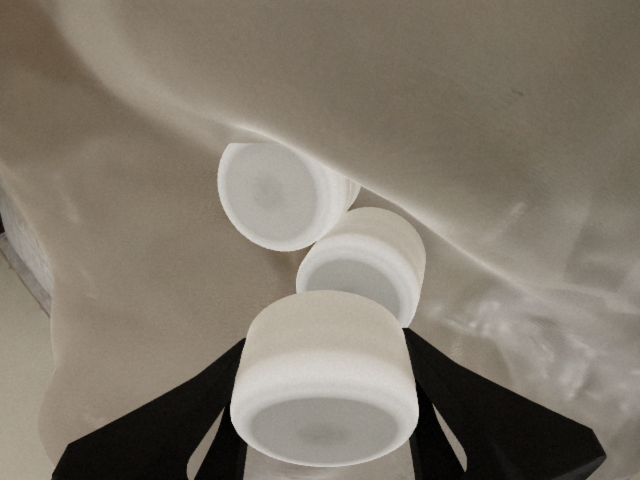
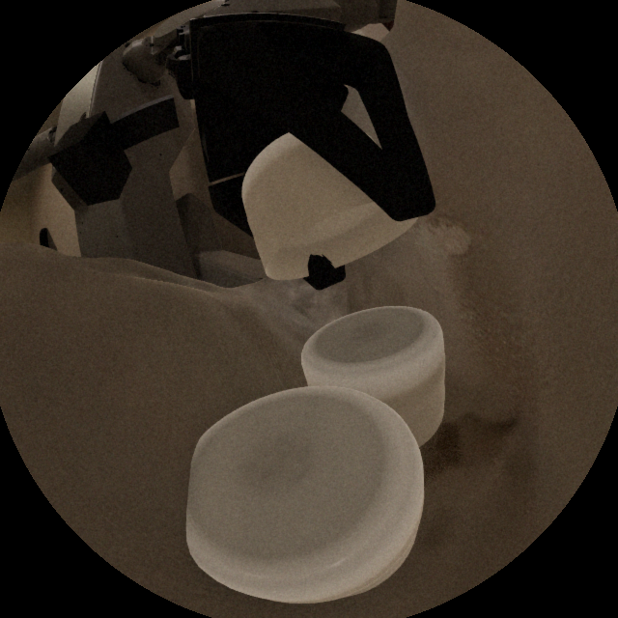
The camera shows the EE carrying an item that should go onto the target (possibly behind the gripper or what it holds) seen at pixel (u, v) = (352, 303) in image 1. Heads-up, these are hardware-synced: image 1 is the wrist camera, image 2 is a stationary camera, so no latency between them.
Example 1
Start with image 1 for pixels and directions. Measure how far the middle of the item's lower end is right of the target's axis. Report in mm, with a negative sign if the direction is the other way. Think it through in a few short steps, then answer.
Leading end at [325, 353], target at [352, 303]
Gap along the axis ≈ 30.1 mm
Pushed straight on, it lands at [350, 301]
Its miss has a component of 1.9 px left
Scale that way ≈ 2.46 px/mm
Offset = 1.9 / 2.46 = 0.8 mm
Answer: -0.8
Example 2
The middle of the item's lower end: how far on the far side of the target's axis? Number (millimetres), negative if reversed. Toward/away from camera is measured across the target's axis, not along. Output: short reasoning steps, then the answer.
Image 1: leading end at [325, 353], target at [352, 303]
Image 2: leading end at [345, 246], target at [367, 329]
Let g be the gap along the axis, d the offset away from image 1's camera, and s the offset to the right in image 1
s ≈ -0.8 mm
In image 1 it looks 19.1 mm out along the axis: 0.64 g + 0.77 d = 19.1
In image 2 it looks 27.2 mm out along the axis: 0.92 g + 0.08 d + 0.39 s = 27.2
Solving: g = 29.9 mm, d = -0.1 mm
Answer: -0.1
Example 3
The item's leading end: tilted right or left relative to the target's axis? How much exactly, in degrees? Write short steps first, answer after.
Leading end at [325, 353]
30 mm back along its center line: [324, 431]
If it were straight, that would be at [288, 424]
The difference has a component of 34.3 px right
At about 3.62 px/mm, that's 34.3 / 3.62 = 9.5 mm
Its rear end leans asin(9.5 / 30) = 18° that way, so its leading end points left
Answer: 18° left
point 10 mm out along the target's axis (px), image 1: [345, 318]
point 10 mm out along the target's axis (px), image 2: [361, 303]
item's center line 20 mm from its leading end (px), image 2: [322, 197]
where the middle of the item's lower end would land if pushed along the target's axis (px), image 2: [367, 330]
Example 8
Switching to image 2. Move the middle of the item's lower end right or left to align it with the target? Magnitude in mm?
0.2 mm right
